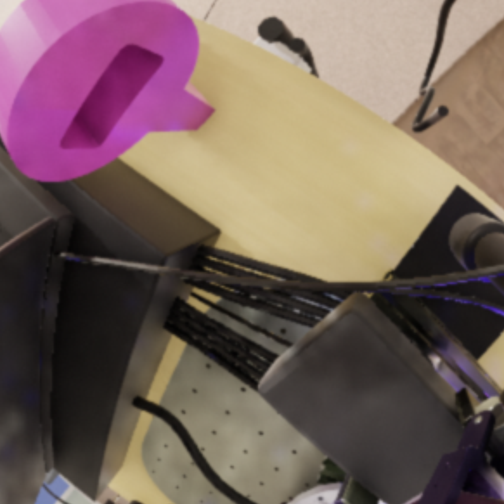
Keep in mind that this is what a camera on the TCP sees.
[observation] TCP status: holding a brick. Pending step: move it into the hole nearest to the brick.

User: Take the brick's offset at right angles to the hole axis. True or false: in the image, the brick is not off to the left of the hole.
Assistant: False
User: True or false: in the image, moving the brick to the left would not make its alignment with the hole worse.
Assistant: False
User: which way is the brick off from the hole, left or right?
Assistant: left
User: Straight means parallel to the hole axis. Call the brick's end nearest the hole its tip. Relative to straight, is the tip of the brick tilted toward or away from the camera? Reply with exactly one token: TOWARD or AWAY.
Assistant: AWAY
